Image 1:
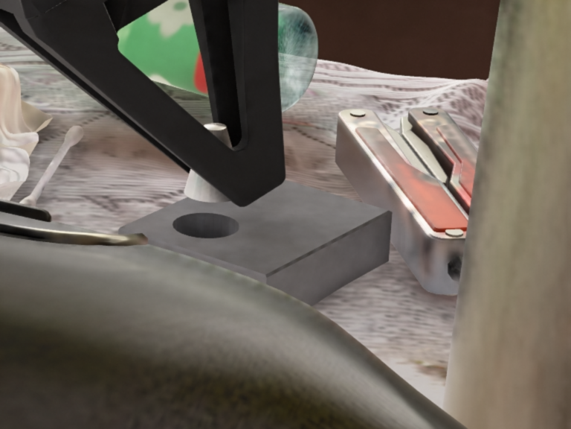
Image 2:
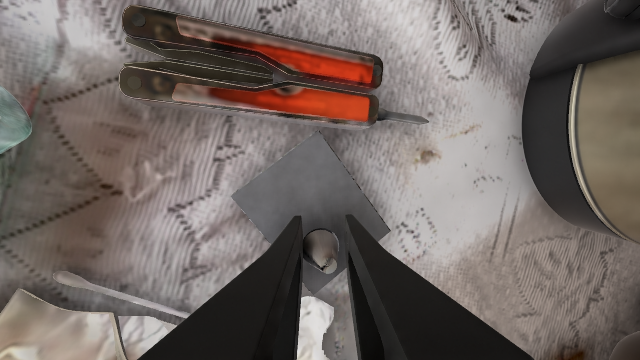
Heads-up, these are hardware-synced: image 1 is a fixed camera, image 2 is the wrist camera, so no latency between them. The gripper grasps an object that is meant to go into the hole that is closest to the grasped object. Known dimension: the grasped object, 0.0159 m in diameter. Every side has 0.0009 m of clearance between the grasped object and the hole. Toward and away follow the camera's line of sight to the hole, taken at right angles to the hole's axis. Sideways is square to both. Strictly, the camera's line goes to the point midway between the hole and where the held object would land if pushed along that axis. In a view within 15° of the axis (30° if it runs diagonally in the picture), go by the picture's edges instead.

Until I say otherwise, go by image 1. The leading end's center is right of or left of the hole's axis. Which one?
Right

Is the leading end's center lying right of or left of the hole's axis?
Right

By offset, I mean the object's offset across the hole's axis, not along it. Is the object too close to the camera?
No.

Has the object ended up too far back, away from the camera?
Yes
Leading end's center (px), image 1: (214, 192)
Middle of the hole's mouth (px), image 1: (206, 225)
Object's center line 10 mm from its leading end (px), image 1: (214, 156)
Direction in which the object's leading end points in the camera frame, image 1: [-0.02, 0.93, 0.38]
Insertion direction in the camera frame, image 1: [-0.05, 0.93, 0.37]
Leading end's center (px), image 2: (319, 248)
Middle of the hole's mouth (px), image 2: (320, 247)
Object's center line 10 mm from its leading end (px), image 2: (324, 257)
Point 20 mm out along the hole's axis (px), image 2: (330, 263)
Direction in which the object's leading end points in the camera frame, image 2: [-0.19, -0.11, 0.97]
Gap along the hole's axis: 8.4 mm
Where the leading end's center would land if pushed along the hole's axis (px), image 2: (316, 242)
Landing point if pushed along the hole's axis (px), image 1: (213, 222)
